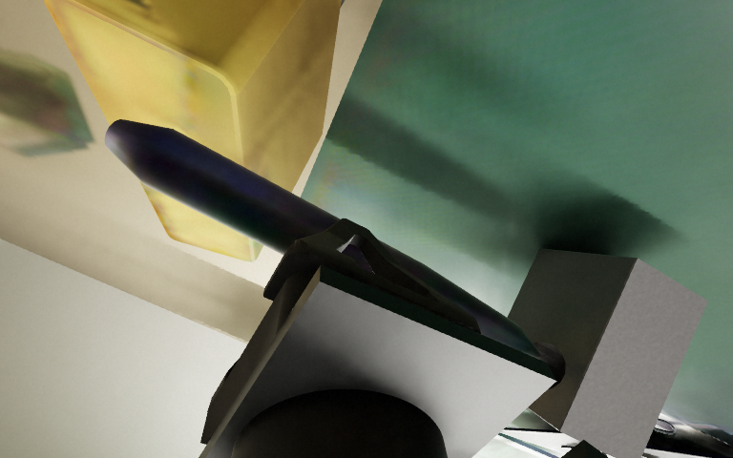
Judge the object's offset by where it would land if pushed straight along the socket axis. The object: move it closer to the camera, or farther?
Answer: Farther
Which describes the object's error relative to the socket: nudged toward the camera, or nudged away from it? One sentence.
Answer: It's nudged toward the camera.
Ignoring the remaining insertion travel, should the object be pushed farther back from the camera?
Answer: Yes.
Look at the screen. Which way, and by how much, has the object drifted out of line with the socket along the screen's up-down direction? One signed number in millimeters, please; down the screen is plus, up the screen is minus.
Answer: -4.3 mm
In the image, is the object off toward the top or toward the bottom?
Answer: Top
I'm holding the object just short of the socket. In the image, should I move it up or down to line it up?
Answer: down
